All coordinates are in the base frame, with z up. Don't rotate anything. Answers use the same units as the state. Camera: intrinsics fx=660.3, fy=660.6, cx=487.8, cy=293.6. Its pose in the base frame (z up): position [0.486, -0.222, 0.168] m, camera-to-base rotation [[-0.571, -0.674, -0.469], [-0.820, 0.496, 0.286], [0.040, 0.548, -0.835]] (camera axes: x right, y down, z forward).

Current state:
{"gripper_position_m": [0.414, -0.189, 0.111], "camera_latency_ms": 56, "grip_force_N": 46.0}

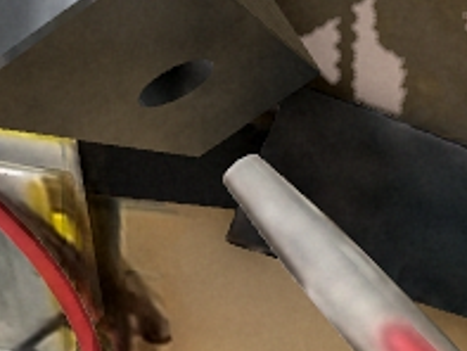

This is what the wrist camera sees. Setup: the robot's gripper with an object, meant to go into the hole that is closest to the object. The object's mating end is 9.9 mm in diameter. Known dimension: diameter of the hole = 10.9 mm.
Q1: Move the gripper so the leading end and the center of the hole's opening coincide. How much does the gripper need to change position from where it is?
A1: [0.013, 0.000, -0.005]
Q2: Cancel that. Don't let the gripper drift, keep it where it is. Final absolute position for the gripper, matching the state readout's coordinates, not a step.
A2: [0.414, -0.189, 0.111]
